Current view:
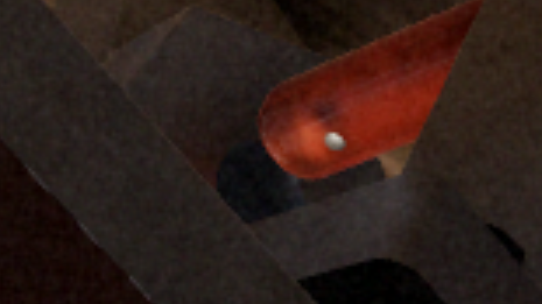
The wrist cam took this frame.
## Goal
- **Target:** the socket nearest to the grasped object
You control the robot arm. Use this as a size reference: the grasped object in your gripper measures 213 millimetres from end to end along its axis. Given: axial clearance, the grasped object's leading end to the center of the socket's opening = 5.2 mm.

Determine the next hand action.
Swing the grasped object's rear end 8 degrees towards the camera, pivoting on its leading end. Shift the grasped object 6.4 mm down in the image and 1.9 mm towards the camera. Then push it straight in.
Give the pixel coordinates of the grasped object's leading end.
(276, 140)
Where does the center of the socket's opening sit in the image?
(261, 194)
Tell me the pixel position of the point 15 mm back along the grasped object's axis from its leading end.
(352, 108)
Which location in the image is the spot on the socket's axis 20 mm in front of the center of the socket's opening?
(349, 162)
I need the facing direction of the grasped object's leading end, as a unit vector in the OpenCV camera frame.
[-0.70, 0.43, 0.57]
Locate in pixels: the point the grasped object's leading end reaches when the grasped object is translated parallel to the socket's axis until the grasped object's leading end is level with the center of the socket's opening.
(255, 149)
